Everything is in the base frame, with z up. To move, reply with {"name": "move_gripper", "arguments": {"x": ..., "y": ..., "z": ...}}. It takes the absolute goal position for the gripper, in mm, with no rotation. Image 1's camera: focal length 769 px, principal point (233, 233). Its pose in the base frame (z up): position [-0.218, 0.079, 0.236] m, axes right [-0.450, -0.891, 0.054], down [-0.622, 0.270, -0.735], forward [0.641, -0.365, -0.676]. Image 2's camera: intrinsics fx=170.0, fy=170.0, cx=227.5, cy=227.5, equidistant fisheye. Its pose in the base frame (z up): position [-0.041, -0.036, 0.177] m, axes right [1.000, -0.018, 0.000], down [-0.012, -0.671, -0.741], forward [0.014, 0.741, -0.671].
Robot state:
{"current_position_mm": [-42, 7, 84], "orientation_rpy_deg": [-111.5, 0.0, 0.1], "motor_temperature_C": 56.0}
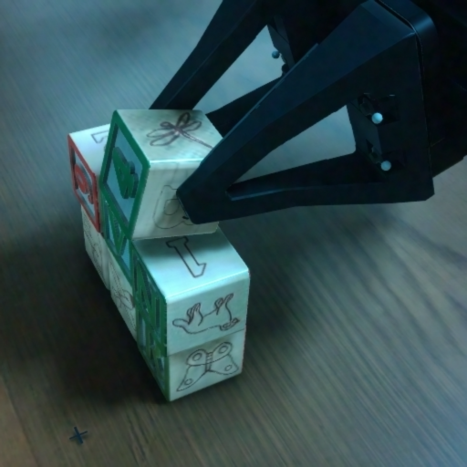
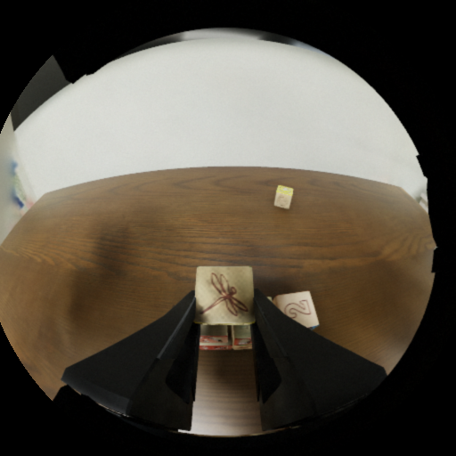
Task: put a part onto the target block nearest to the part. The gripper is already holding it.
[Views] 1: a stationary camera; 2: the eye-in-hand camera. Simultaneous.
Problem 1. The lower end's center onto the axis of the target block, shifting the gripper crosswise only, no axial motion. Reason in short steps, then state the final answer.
Now at [-42, 7, 84]
Move by [-14, -6, 0]
x: -42 - 14 = -56
y: 7 - 6 = 1
z: 84 + 0 = 84
Answer: {"name": "move_gripper", "arguments": {"x": -56, "y": 1, "z": 84}}
